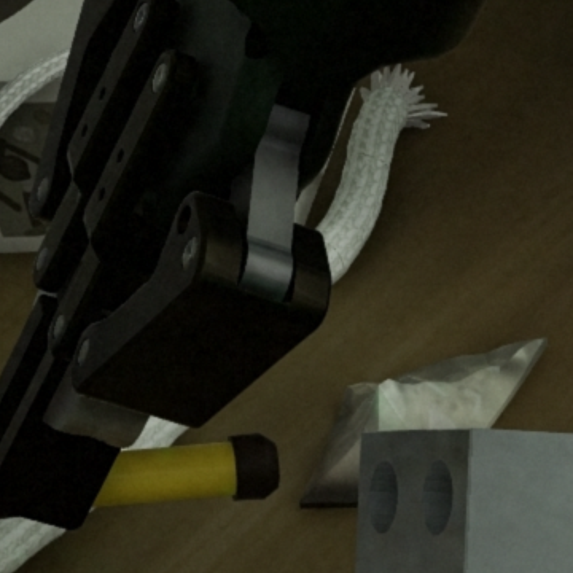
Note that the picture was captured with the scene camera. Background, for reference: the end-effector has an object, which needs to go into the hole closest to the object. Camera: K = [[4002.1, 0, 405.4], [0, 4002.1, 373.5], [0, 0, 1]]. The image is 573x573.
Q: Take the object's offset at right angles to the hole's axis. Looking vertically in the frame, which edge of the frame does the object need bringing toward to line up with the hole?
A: The bottom edge
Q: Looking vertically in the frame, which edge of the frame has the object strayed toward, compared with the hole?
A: The top edge
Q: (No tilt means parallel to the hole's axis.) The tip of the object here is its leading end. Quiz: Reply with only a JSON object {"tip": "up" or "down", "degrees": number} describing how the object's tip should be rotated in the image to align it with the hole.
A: {"tip": "down", "degrees": 7.7}
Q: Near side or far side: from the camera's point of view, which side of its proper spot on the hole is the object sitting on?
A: Far side
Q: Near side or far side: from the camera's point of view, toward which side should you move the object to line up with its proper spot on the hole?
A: Near side
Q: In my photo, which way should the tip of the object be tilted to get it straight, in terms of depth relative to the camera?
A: Away from the camera
